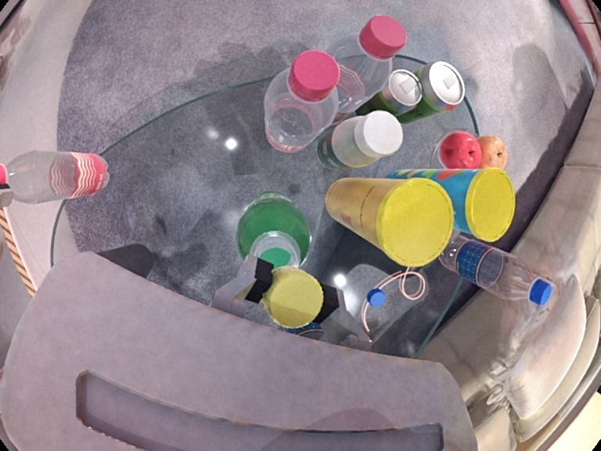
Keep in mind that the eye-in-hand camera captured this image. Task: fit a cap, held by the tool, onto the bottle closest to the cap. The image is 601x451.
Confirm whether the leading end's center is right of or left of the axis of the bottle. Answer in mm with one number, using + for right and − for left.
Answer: 4.1
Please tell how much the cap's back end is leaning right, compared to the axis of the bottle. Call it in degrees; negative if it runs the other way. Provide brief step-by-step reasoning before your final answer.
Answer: Leading end at [286, 292]
10 mm back along its center line: [291, 297]
If it were straight, that would be at [288, 300]
The difference has a component of 3.9 px right
At about 1.88 px/mm, that's 3.9 / 1.88 = 2.1 mm
Its back end leans asin(2.1 / 10) = 12° that way, so its leading end points left
=> 12
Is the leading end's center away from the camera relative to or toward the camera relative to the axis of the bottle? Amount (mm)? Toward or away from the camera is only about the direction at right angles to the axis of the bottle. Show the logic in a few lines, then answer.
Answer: Leading end at [286, 292], bottle at [275, 265]
Gap along the axis ≈ 6.2 mm
Pushed straight on, it lands at [286, 288]
Its miss has a component of 23.4 px away from the camera
Scale that way ≈ 1.58 px/mm
Offset = 23.4 / 1.58 = 14.8 mm
=> away, 14.8 mm
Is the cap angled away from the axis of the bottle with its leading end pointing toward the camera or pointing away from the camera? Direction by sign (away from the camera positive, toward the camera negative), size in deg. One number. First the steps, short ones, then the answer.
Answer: Leading end at [286, 292]
10 mm back along its center line: [291, 297]
If it were straight, that would be at [288, 300]
The difference has a component of 2.5 px toward the camera
At about 1.65 px/mm, that's 2.5 / 1.65 = 1.5 mm
Its back end leans asin(1.5 / 10) = 9° that way, so its leading end points away from the camera
=> 9
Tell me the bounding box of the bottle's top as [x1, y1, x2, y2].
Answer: [253, 244, 297, 286]
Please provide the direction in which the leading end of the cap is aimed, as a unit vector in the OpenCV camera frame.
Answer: [-0.31, 0.00, 0.95]
